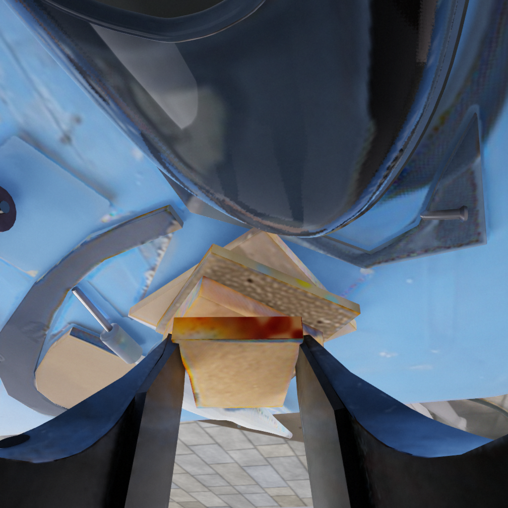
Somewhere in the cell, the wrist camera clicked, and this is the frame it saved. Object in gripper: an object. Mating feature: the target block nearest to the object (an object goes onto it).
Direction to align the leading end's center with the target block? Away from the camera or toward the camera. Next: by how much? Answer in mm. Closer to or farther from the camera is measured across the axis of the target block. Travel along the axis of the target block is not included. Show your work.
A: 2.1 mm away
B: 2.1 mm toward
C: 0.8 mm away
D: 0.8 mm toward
Leading end at (238, 357), target block at (244, 347)
Gap along the axis ≈ 5.7 mm
Pushed straight on, it lands at (240, 344)
Its miss has a component of 3.1 px toward the camera
Scale that way ≈ 1.49 px/mm
Offset = 3.1 / 1.49 = 2.1 mm
Final answer: A

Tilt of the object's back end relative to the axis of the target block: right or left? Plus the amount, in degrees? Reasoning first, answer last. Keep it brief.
Leading end at (238, 357)
10 mm back along its center line: (238, 384)
If it were straight, that would be at (236, 383)
The difference has a component of 2.7 px right
At about 2.92 px/mm, that's 2.7 / 2.92 = 0.9 mm
Its back end leans asin(0.9 / 10) = 5° that way, so its leading end points left
Final answer: 5 degrees right

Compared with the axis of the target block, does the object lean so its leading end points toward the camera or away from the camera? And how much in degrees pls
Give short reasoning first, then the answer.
Leading end at (238, 357)
10 mm back along its center line: (238, 384)
If it were straight, that would be at (236, 383)
The difference has a component of 0.9 px away from the camera
At about 1.42 px/mm, that's 0.9 / 1.42 = 0.6 mm
Its back end leans asin(0.6 / 10) = 3° that way, so its leading end points toward the camera
Final answer: 3 degrees toward

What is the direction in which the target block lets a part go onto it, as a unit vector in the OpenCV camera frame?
[0.07, -0.71, 0.70]

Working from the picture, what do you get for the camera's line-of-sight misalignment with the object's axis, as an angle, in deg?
63

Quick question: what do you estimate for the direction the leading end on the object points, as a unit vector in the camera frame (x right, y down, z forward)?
[-0.02, -0.76, 0.65]

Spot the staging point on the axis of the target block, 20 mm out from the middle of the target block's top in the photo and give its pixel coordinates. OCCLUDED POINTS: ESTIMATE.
(239, 398)

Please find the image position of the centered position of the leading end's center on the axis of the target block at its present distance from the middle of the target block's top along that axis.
(243, 361)
